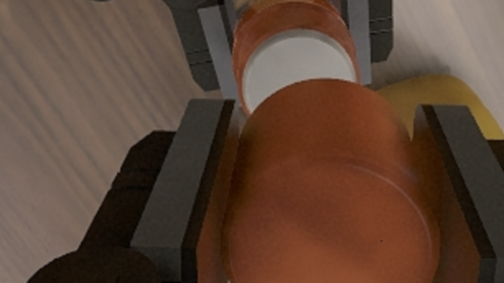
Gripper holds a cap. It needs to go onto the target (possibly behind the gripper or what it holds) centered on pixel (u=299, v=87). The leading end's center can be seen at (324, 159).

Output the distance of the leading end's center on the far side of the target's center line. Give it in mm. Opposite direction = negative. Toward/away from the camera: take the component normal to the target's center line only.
1.8
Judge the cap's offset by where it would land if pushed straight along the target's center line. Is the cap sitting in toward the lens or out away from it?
out
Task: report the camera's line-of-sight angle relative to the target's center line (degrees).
20°
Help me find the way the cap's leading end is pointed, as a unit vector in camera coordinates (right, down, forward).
[0.04, -0.29, 0.96]
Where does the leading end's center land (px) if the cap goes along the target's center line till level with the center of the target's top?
(310, 94)
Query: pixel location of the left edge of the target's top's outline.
(242, 99)
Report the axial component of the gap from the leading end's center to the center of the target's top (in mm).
28.8 mm
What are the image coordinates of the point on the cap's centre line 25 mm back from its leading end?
(330, 256)
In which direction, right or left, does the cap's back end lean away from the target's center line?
left
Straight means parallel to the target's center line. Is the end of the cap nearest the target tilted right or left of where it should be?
right
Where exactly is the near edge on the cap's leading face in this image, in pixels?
(308, 78)
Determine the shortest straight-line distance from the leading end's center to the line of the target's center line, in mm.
2.5 mm
